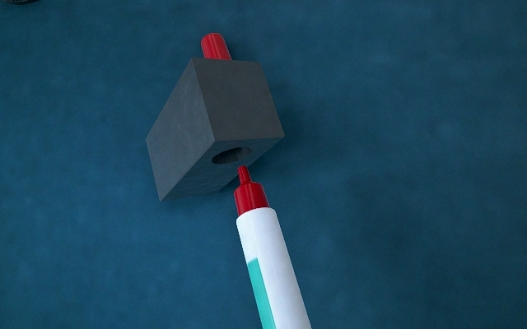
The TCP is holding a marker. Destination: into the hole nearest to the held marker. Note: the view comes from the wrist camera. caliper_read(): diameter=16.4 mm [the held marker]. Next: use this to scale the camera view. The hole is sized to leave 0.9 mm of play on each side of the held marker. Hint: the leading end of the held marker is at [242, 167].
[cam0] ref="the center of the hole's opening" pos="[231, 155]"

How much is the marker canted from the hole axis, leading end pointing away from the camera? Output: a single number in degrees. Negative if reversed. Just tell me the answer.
12
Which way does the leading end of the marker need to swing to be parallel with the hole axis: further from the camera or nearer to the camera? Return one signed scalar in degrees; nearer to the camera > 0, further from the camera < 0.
12
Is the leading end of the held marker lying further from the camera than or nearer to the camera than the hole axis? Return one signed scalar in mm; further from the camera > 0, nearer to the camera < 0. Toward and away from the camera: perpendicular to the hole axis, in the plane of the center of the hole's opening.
0.1
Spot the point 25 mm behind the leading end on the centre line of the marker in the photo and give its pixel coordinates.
[256, 220]
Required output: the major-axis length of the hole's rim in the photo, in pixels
42
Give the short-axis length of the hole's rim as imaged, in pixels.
13
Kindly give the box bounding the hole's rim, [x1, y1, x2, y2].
[211, 147, 251, 164]
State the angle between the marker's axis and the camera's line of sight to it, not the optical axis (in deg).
62
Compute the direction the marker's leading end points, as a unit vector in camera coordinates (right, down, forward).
[-0.26, -0.85, 0.46]
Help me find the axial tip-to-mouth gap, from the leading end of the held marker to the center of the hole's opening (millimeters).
6.5
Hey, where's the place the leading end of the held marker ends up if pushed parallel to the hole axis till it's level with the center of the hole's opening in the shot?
[238, 154]
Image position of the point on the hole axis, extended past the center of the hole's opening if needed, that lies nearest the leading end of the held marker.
[235, 169]
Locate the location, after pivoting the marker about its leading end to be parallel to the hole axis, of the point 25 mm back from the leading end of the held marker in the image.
[258, 223]
